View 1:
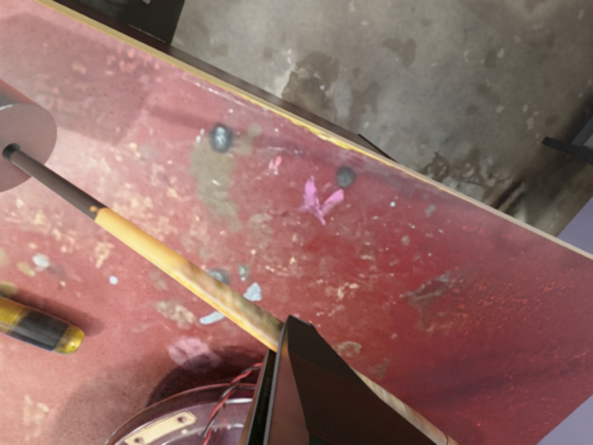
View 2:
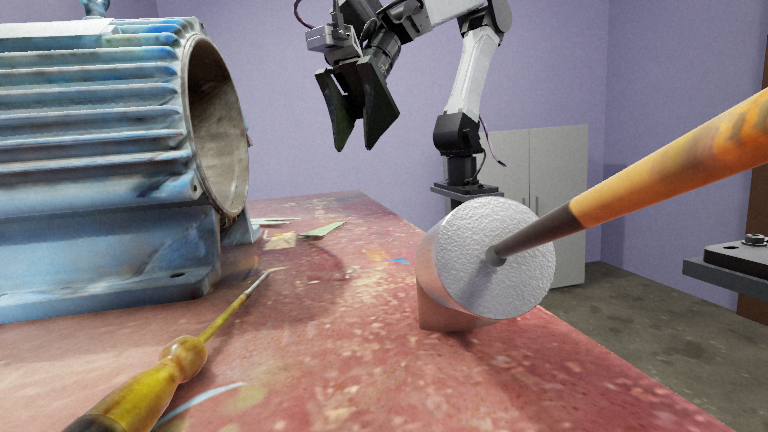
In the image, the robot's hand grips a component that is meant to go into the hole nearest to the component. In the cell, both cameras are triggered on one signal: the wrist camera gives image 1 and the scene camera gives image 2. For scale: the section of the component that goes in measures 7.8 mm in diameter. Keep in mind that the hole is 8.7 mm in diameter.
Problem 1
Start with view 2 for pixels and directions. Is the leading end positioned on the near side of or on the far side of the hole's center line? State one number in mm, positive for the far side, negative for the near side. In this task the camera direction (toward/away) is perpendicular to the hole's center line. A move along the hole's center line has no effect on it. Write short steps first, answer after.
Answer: View 2: leading end at [500, 250], hole at [496, 255]
View 1: leading end at [15, 154], hole at [11, 151]
Let g be the gap along the axis, d the offset away from view 2's camera, and s the offset downward in view 2
s ≈ -1.6 mm
In view 2 it looks 2.0 mm out along the axis: 0.35 g + 0.94 d + 0.01 s = 2.0
In view 1 it looks 2.0 mm out along the axis: 0.81 g - 0.38 d + 0.45 s = 2.0
Solving: g = 3.7 mm, d = 0.8 mm
Answer: 0.8
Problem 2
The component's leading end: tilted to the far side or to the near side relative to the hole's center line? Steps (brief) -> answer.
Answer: If it were straight, the component would be seen about 21° from end-on
It's seen about 26° from end-on
Its back end leans 26 - 21 = 5° to the far side, so its leading end points to the near side
Answer: near side
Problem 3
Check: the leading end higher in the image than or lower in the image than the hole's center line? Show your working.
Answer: Leading end at [500, 250], hole at [496, 255]
Gap along the axis ≈ 3.8 mm
Pushed straight in, it lands at [496, 251]
Its miss has a component of 4.1 px toward the top of the picture
Scale that way ≈ 2.56 px/mm
Offset = 4.1 / 2.56 = 1.6 mm
Answer: higher
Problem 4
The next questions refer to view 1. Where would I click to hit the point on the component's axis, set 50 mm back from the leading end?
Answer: [100, 213]
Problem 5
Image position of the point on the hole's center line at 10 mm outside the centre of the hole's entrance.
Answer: [29, 163]
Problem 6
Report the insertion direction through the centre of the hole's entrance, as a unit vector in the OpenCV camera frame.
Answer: [-0.82, -0.57, -0.01]
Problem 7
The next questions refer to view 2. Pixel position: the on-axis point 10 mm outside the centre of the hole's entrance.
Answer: [505, 254]
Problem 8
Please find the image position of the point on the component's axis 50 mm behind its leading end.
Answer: [581, 212]
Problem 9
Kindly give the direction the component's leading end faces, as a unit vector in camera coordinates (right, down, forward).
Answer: [-0.10, 0.28, 0.95]
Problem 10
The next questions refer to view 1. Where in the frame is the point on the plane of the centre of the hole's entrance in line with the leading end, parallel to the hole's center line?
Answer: [8, 150]
